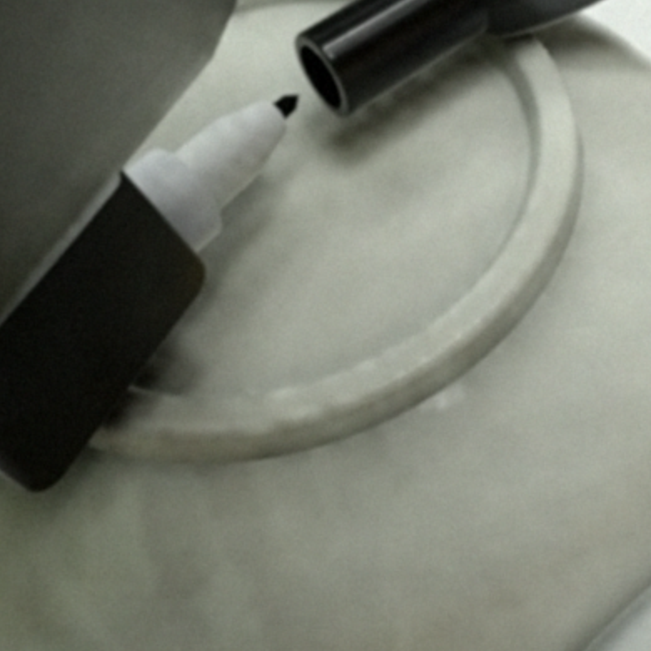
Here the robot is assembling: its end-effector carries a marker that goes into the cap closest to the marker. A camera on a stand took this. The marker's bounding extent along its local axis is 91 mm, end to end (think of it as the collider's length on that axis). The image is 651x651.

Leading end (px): (299, 93)
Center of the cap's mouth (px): (320, 76)
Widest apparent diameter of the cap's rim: 72 px
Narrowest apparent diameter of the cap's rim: 22 px
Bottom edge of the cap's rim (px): (339, 108)
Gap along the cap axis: 0.3 cm
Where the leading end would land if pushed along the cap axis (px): (322, 80)
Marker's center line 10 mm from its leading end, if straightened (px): (215, 145)
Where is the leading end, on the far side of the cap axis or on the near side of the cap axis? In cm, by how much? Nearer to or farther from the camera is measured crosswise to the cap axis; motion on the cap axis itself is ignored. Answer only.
0.0 cm
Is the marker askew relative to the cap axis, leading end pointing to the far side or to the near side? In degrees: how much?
12 deg to the far side
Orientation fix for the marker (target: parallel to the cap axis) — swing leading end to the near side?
Yes
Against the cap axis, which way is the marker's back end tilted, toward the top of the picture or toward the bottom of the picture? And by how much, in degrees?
8 deg down
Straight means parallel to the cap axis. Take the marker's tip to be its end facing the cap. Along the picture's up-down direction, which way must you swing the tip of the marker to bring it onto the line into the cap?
Downward
